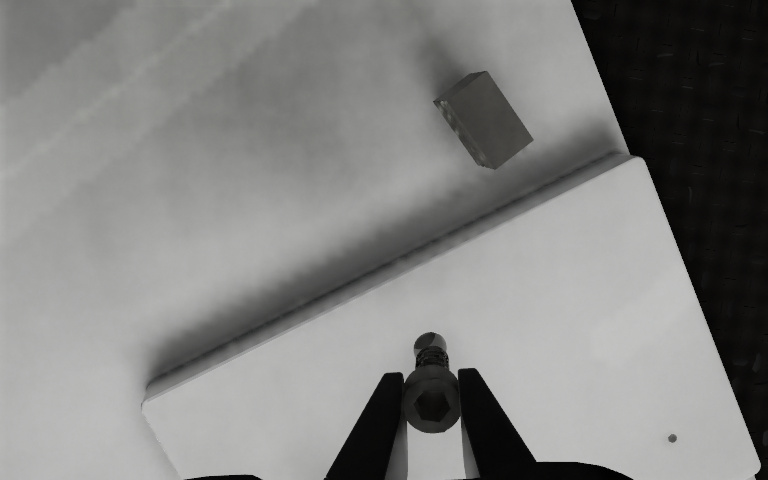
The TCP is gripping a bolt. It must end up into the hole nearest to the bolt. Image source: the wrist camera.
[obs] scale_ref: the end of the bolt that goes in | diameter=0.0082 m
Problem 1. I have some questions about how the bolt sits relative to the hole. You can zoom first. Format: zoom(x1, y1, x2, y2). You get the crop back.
zoom(330, 280, 500, 450)
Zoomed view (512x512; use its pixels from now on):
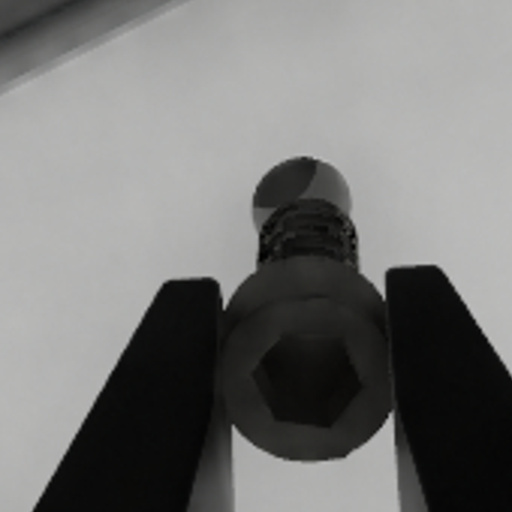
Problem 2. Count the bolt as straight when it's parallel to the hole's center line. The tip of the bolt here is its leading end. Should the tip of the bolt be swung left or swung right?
It should be swung left.
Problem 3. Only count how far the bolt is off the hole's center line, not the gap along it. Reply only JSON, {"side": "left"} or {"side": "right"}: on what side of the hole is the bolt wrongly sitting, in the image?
{"side": "left"}
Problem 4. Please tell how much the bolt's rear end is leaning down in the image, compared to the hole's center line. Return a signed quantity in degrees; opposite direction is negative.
+1
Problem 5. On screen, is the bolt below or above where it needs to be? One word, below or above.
above
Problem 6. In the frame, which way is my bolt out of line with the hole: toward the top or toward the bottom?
top
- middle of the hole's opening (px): [301, 206]
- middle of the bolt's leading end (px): [308, 244]
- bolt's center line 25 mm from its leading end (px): [307, 361]
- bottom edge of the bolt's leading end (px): [308, 292]
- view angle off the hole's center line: 21 deg
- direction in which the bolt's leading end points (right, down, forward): [0.06, -0.18, 0.98]
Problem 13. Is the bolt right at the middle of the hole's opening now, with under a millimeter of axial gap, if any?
no
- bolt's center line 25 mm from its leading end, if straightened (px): [384, 353]
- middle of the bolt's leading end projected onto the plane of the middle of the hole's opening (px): [261, 177]
